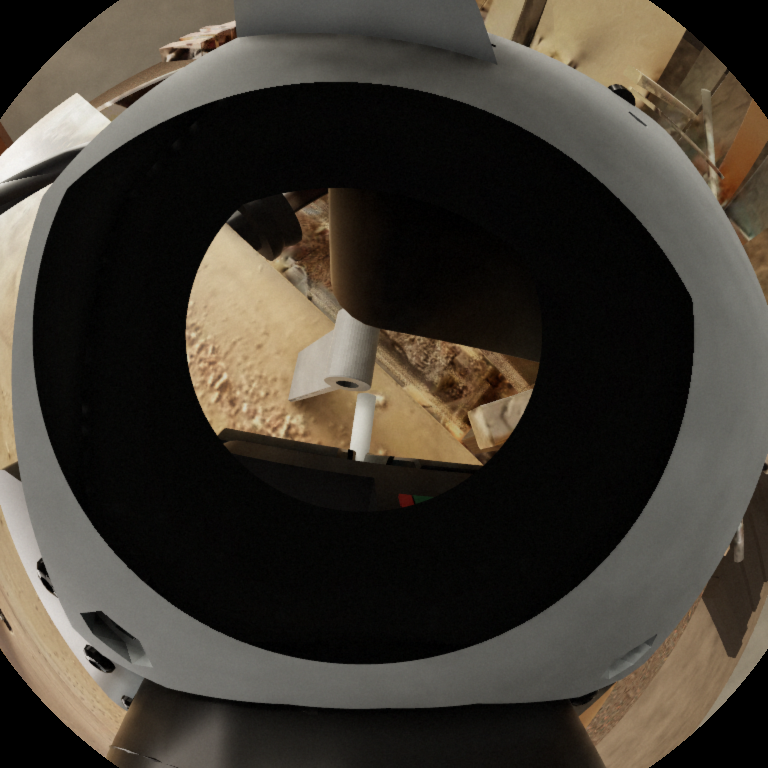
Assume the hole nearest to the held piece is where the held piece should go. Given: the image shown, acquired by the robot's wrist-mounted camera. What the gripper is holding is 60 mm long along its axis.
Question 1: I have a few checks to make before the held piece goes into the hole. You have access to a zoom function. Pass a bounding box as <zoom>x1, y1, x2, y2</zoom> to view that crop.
<zoom>310, 350, 430, 470</zoom>
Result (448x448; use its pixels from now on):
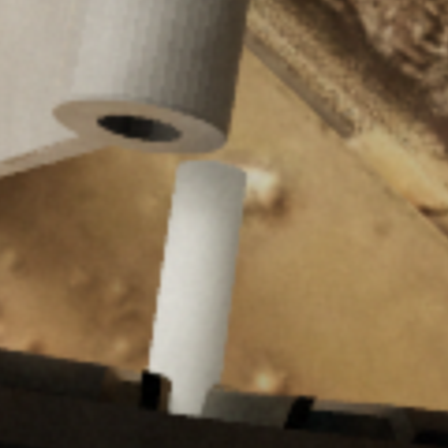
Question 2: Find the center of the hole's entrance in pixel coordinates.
(139, 128)
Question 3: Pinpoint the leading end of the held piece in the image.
(212, 171)
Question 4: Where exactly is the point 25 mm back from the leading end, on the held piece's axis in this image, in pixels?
(181, 395)
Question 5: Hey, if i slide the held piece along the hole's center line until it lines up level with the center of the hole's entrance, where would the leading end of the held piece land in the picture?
(215, 150)
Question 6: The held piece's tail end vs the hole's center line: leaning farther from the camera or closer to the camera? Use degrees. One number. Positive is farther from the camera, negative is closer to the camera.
-2.9
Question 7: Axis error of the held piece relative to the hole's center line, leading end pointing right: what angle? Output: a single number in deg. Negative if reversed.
-0.7
